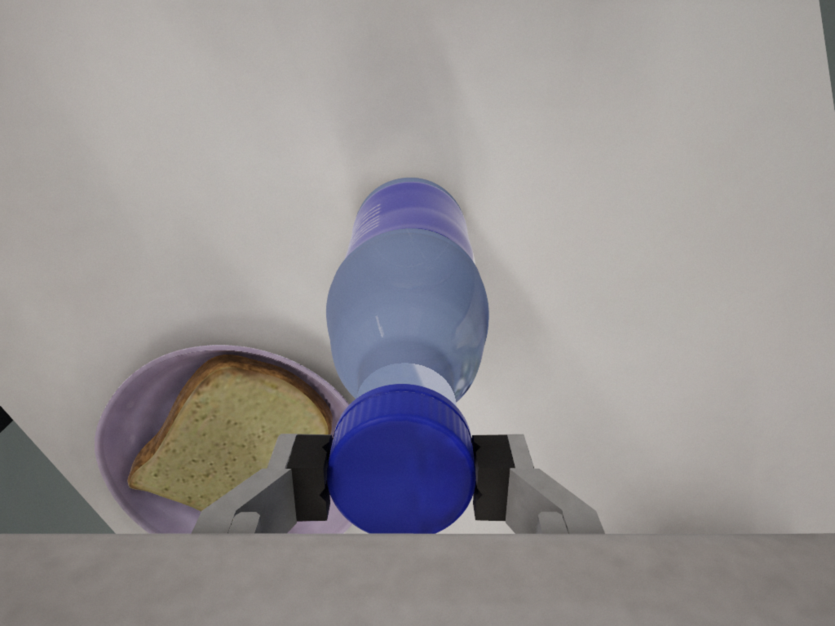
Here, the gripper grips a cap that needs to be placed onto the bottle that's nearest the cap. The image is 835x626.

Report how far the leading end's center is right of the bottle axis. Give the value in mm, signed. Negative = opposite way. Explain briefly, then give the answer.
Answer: Leading end at (402, 445), bottle at (406, 406)
Gap along the axis ≈ 30.3 mm
Pushed straight on, it lands at (403, 389)
Its miss has a component of 3.5 px left
Scale that way ≈ 2.93 px/mm
Offset = 3.5 / 2.93 = 1.2 mm
So: -1.2
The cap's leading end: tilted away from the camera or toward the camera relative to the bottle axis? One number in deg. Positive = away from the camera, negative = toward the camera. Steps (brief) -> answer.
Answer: Leading end at (402, 445)
10 mm back along its center line: (401, 464)
If it were straight, that would be at (402, 468)
The difference has a component of 3.1 px toward the camera
At about 2.88 px/mm, that's 3.1 / 2.88 = 1.1 mm
Its back end leans asin(1.1 / 10) = 6° that way, so its leading end points away from the camera
So: 6
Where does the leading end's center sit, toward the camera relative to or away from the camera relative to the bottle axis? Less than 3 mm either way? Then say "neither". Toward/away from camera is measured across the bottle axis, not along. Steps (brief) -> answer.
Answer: Leading end at (402, 445), bottle at (406, 406)
Gap along the axis ≈ 30.3 mm
Pushed straight on, it lands at (403, 389)
Its miss has a component of 16.4 px toward the camera
Scale that way ≈ 2.47 px/mm
Offset = 16.4 / 2.47 = 6.6 mm
So: toward
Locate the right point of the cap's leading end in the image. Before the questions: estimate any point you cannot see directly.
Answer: (471, 446)
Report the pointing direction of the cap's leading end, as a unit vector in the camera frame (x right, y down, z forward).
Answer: [0.00, -0.32, 0.95]
